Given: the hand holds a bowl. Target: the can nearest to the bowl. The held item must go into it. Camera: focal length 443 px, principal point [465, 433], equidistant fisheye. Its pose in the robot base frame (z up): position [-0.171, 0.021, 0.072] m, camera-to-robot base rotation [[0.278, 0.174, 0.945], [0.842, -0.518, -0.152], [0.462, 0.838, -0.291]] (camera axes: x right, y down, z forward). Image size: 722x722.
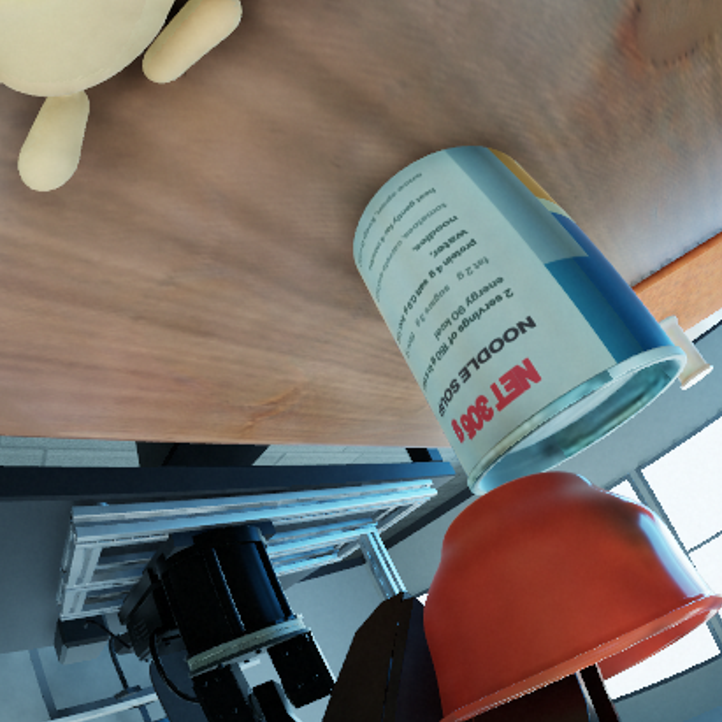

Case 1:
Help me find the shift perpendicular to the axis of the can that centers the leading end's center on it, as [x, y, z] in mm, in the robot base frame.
[31.3, 20.8, 0.0]
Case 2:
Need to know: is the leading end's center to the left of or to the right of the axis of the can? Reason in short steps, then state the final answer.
Leading end at [516, 516], can at [583, 431]
Gap along the axis ≈ 12.3 mm
Pushed straight in, it lands at [484, 459]
Its miss has a component of 97.2 px to the left
Scale that way ≈ 4.56 px/mm
Offset = 97.2 / 4.56 = 21.3 mm
Answer: left
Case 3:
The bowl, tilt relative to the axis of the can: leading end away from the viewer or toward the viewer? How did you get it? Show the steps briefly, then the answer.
If it were straight, the bowl would be seen about 86° from end-on
It's seen about 63° from end-on
Its rear end leans 86 - 63 = 23° toward the viewer, so its leading end points away from the viewer
Answer: away
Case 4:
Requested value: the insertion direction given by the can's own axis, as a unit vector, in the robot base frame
[0.00, 0.00, -1.00]
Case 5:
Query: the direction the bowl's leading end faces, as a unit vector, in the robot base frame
[0.39, 0.01, -0.92]
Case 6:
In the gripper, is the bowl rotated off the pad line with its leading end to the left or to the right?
left
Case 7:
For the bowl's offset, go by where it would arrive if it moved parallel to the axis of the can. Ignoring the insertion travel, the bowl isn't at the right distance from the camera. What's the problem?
It's too close to the camera.
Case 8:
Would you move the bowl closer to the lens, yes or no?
No
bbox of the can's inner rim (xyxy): [480, 360, 680, 491]
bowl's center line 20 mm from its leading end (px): [561, 614]
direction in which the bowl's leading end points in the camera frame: [-0.31, -0.71, 0.64]
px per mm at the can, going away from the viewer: 0.7
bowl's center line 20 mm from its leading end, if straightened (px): [569, 612]
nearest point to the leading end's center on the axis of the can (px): [609, 473]
